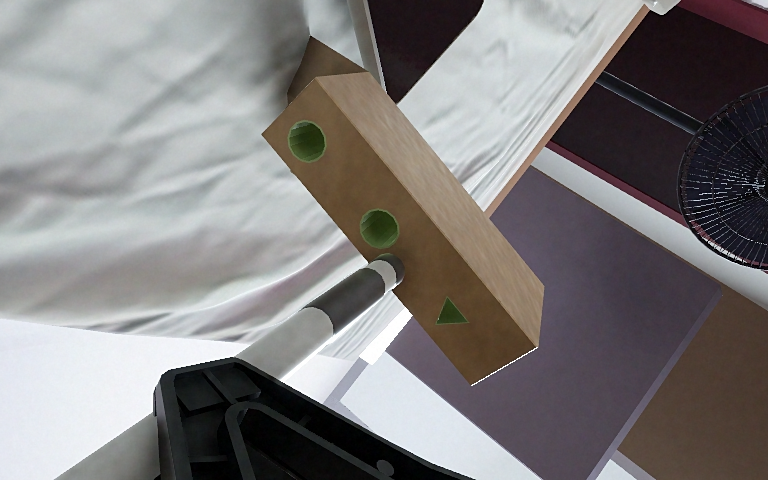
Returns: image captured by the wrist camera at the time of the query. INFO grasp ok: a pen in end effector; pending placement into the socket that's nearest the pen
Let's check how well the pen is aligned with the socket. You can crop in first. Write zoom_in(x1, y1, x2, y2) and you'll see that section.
zoom_in(300, 180, 460, 340)
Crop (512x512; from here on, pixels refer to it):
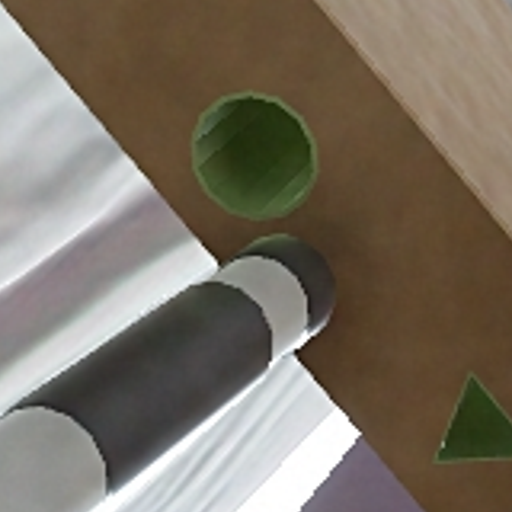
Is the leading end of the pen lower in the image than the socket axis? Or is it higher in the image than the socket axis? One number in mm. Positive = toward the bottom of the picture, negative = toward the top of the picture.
10
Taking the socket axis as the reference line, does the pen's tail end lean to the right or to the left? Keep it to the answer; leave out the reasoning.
Left
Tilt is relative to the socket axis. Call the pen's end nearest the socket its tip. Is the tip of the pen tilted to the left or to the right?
The tip is tilted to the right.
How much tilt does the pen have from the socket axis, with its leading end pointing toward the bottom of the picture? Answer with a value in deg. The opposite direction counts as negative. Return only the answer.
5
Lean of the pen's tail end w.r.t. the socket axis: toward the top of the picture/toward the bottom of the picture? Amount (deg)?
Up, 5 deg
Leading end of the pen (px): (288, 284)
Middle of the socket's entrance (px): (253, 156)
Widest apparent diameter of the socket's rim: 123 px
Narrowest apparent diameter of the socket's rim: 110 px
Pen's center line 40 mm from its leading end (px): (91, 436)
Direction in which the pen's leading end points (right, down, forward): [0.35, -0.22, 0.91]
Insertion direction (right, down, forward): [0.30, -0.31, 0.90]
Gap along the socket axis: 5 mm
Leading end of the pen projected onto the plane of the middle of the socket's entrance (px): (304, 264)
